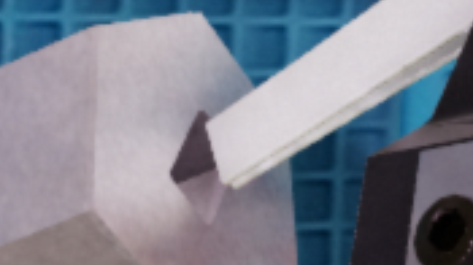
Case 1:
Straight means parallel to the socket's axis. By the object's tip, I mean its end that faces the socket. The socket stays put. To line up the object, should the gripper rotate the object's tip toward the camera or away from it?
Rotate the tip 5.5° away from the camera.
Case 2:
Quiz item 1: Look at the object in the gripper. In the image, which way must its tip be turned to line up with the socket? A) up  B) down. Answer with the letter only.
A
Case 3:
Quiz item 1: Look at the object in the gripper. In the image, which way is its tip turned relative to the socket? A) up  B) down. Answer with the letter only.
B
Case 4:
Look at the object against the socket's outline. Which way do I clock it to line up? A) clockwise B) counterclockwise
A
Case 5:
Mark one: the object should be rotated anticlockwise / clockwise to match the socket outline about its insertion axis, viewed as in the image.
clockwise
